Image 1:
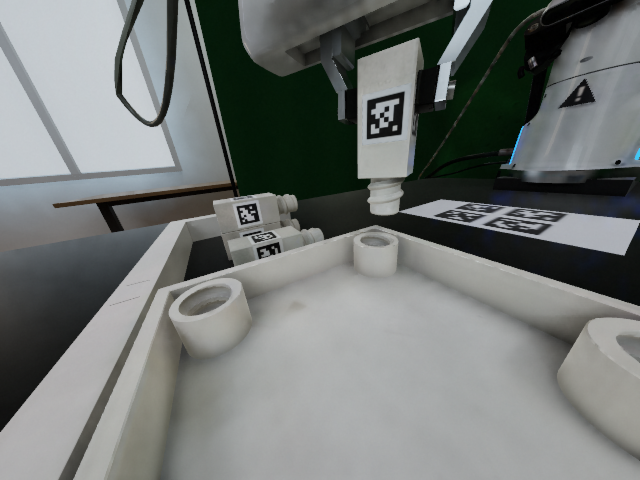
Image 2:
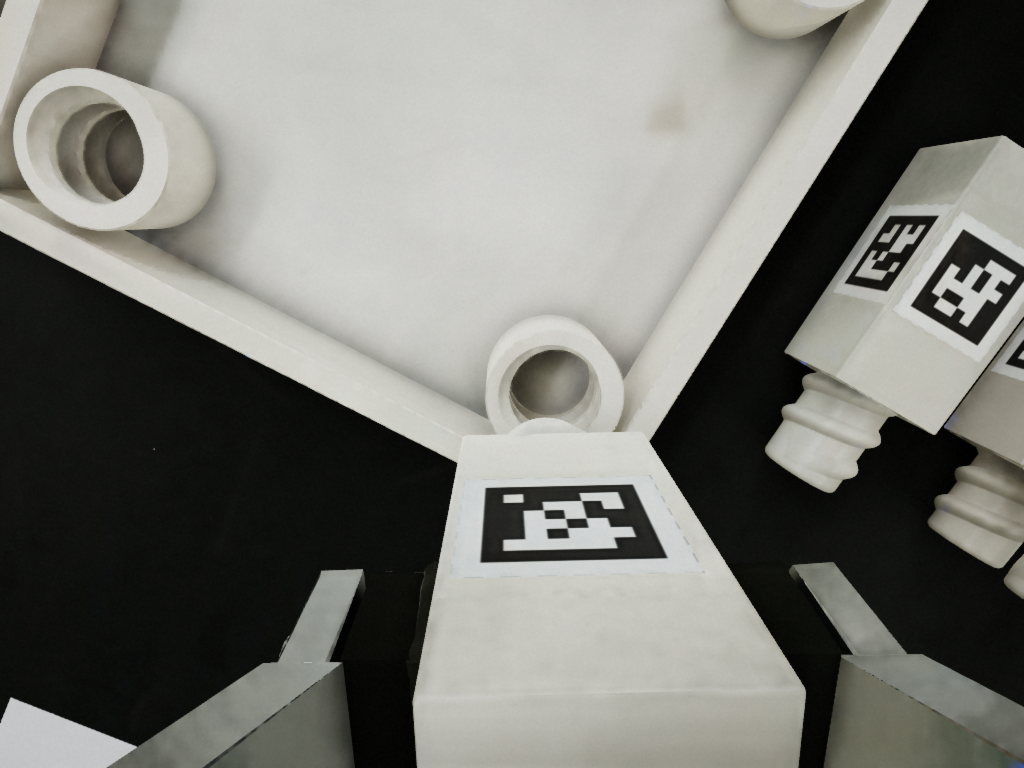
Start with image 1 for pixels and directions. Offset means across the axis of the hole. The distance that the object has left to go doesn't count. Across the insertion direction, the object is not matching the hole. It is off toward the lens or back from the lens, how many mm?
Back from the lens, 8 mm.
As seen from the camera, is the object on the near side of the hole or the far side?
far
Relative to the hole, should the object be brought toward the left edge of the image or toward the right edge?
It should be brought toward the left edge.
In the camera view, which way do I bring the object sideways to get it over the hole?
To the left
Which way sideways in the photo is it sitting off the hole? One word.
right
